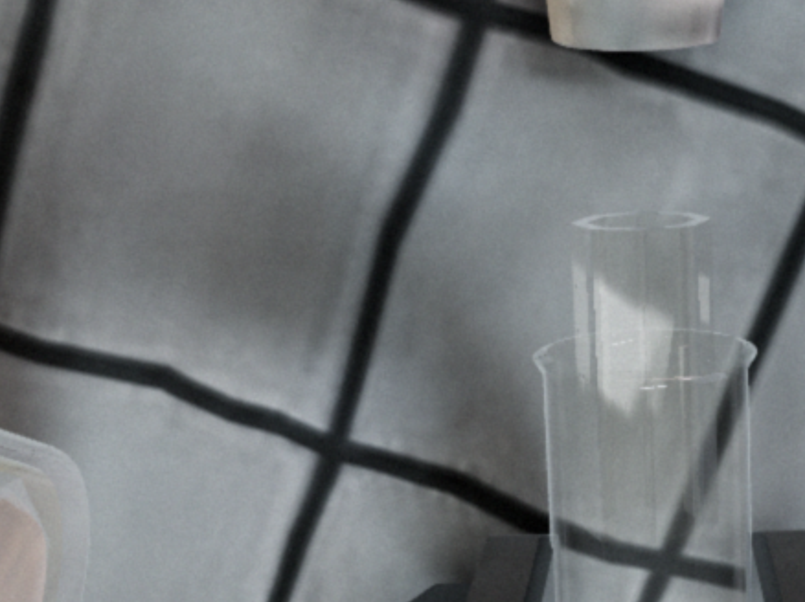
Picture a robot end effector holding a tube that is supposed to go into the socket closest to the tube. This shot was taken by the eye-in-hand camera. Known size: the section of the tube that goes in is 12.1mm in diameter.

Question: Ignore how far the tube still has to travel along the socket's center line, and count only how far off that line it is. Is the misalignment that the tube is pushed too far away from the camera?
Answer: Yes
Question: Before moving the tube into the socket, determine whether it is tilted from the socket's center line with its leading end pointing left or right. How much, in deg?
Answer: left, 1°
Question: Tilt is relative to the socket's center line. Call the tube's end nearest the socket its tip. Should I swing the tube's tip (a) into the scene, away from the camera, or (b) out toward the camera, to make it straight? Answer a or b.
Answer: b
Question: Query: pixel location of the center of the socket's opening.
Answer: (635,40)
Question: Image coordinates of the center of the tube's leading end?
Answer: (640,220)
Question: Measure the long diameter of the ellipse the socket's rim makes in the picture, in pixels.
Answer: 151 px
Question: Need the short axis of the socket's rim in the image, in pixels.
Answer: 19 px
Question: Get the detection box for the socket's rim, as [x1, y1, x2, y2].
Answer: [559, 30, 711, 50]
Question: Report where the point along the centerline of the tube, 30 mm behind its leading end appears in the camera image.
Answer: (651,531)
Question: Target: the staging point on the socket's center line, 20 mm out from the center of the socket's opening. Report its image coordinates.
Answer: (639,260)
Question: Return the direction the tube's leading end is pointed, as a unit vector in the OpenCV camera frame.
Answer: [-0.03, -0.98, -0.20]
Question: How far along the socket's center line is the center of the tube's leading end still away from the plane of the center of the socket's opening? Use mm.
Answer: 17 mm
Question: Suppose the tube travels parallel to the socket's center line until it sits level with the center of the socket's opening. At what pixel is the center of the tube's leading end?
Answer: (638,36)
